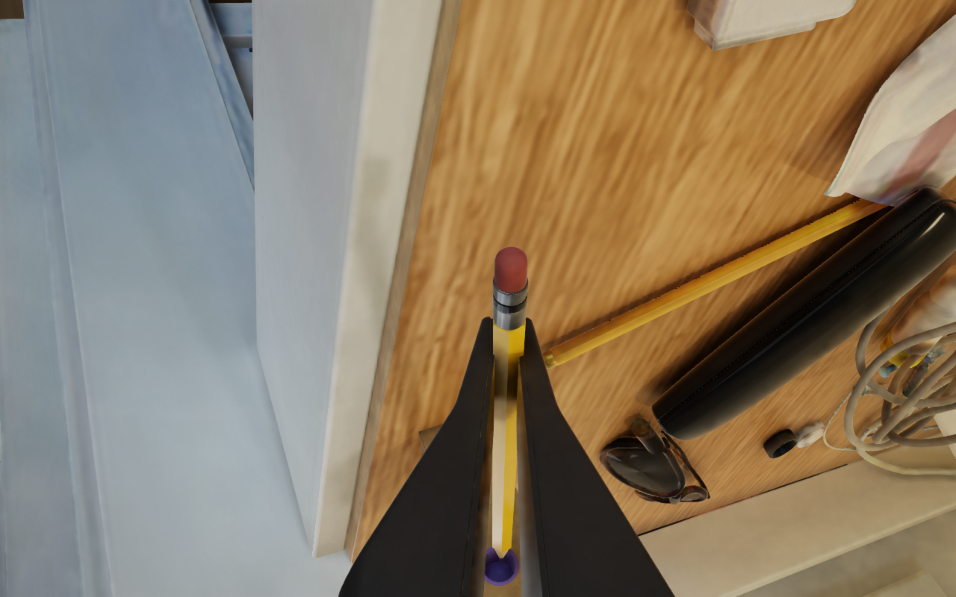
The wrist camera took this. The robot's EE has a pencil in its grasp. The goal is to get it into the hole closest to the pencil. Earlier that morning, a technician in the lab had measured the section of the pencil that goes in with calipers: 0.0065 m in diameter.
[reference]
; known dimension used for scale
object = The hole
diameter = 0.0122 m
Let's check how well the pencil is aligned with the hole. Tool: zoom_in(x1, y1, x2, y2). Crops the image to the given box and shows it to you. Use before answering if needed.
zoom_in(450, 497, 550, 597)
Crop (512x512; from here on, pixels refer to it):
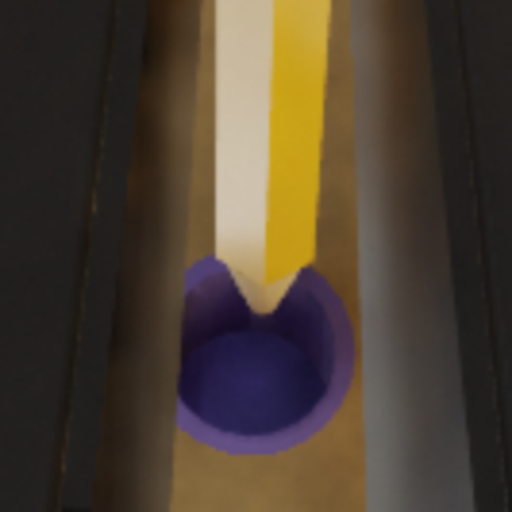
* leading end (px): [262, 299]
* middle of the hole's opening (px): [250, 349]
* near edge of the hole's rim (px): [248, 436]
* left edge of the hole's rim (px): [164, 346]
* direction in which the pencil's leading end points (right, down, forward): [0.01, 0.58, 0.81]
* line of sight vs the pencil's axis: 17°
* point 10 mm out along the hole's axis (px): [251, 302]
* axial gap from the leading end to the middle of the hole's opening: 0.4 cm
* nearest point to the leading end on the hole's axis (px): [250, 331]
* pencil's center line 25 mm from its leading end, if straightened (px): [266, 171]
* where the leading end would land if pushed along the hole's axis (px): [262, 318]
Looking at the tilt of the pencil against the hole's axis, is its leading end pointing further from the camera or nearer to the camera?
further
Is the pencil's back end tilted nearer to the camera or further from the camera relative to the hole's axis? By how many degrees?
2° nearer
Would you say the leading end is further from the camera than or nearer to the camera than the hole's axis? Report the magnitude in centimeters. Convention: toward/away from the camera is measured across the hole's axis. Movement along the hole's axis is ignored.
0.2 cm further
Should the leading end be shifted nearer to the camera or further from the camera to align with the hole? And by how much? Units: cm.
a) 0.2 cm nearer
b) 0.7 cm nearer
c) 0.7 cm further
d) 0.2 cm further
a
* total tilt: 2°
